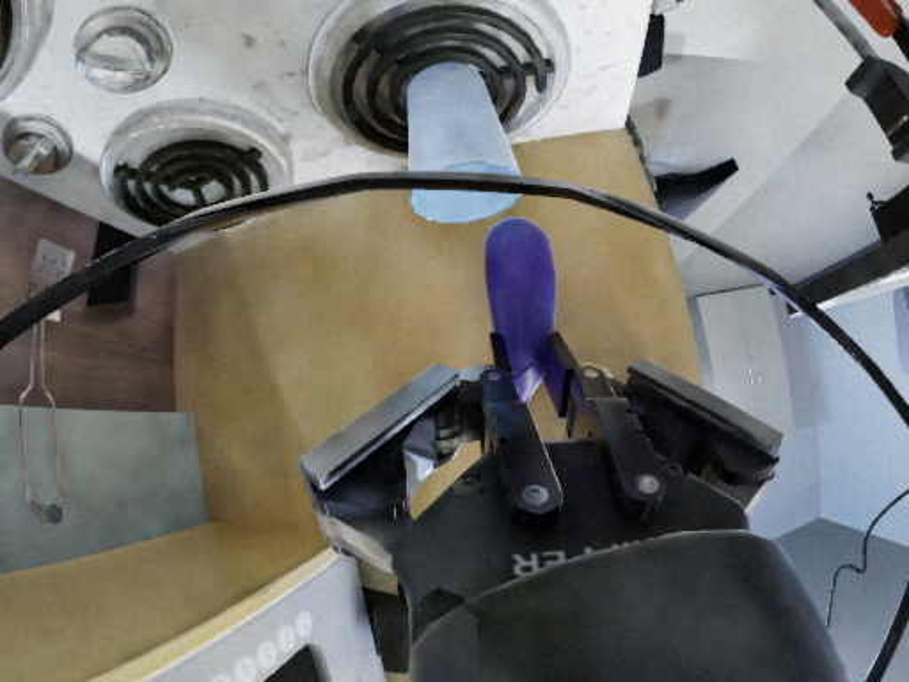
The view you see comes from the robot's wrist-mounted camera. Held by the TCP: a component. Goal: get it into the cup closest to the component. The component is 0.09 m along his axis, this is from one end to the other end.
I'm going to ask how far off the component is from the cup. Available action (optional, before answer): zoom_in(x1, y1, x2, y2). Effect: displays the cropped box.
zoom_in(320, 110, 670, 460)
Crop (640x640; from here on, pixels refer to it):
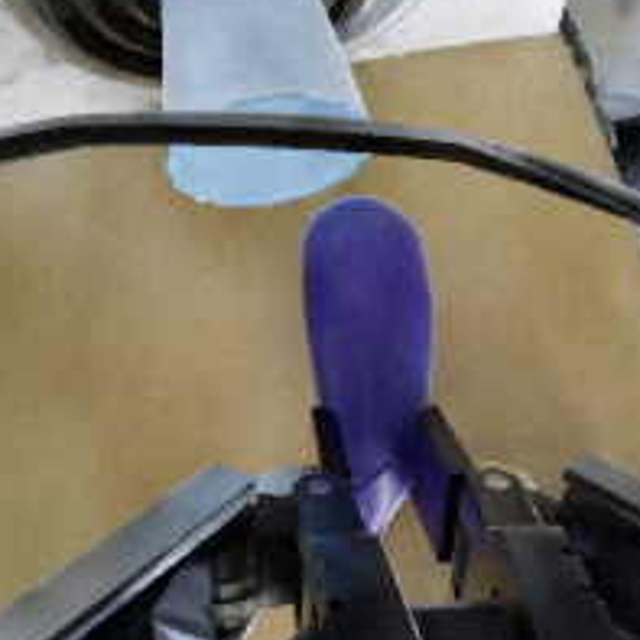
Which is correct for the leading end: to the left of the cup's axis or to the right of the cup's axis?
right
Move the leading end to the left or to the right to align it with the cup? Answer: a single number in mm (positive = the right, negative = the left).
-17.5
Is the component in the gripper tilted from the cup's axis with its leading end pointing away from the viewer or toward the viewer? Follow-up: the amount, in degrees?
toward, 10 degrees
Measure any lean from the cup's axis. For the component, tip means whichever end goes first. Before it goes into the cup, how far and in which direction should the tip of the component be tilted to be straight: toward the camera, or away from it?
10° away from the camera
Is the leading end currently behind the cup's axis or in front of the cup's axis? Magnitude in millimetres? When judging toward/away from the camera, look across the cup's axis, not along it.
behind, 18.7 mm
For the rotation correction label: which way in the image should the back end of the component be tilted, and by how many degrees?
Right, 6°
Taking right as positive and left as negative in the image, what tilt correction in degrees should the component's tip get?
-6°
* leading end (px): (354, 197)
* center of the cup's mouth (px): (270, 157)
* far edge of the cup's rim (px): (284, 201)
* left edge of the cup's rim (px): (172, 179)
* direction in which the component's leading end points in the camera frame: [-0.07, -1.00, -0.02]
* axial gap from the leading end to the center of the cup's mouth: 5.2 mm
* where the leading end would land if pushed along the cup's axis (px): (350, 179)
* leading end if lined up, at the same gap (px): (274, 176)
